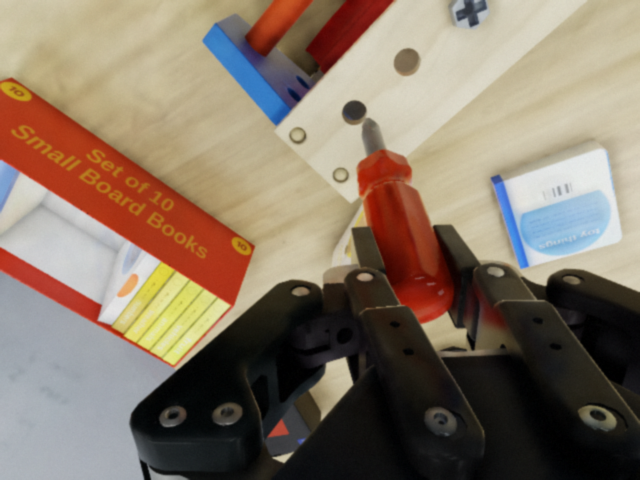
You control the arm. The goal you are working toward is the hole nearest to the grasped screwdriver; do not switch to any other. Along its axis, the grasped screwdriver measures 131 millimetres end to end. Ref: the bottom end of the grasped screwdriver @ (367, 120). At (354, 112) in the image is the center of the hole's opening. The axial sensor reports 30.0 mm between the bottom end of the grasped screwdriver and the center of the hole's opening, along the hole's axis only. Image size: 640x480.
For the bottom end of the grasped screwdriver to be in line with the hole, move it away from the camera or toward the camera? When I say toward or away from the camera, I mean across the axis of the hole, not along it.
Away
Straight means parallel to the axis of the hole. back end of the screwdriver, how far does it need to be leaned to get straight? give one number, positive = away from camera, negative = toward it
-8.7°
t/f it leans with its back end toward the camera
false
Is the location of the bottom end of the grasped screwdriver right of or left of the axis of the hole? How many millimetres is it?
Right, 7.3 mm
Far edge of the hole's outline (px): (354, 125)
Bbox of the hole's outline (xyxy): [342, 100, 366, 124]
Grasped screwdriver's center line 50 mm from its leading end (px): (381, 170)
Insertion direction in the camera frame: [0.07, -0.53, 0.85]
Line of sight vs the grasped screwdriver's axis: 27.0°
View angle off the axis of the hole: 16.5°
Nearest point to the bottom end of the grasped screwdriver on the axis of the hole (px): (354, 129)
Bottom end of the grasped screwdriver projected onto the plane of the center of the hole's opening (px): (366, 105)
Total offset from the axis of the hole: 8.6 mm
